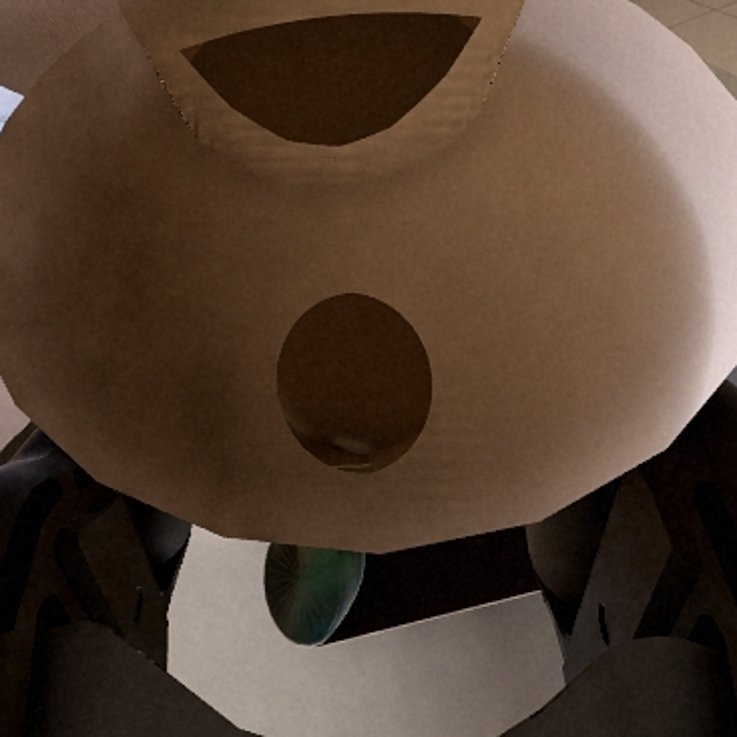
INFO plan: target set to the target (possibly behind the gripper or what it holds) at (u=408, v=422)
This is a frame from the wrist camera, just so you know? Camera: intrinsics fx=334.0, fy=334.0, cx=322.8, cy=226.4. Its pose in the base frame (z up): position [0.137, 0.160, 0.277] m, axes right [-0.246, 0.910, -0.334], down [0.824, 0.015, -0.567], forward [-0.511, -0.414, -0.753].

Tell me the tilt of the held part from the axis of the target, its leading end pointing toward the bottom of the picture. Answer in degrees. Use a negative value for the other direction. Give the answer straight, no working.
-6
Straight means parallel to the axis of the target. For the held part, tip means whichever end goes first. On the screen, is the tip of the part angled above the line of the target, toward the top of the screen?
Yes
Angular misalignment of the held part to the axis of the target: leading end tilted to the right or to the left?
Left
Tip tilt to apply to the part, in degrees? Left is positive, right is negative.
-14°
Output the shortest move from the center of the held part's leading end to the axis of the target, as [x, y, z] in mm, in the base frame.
[13.4, 11.6, 0.0]
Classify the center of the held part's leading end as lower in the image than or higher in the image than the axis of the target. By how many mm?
Higher, 15.9 mm
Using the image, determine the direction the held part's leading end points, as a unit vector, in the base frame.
[-0.04, -0.27, -0.96]
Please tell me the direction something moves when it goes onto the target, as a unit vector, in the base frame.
[0.00, 0.00, -1.00]
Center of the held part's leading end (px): [350, 347]
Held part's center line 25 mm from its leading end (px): [349, 330]
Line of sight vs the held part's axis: 11 degrees
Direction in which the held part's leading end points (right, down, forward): [0.09, 0.51, 0.86]
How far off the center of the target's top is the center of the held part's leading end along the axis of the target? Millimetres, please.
Unclear when looking along the axis: roughly 76 to 97 mm. A side view would help.
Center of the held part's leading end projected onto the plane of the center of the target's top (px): [389, 389]
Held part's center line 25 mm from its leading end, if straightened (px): [329, 323]
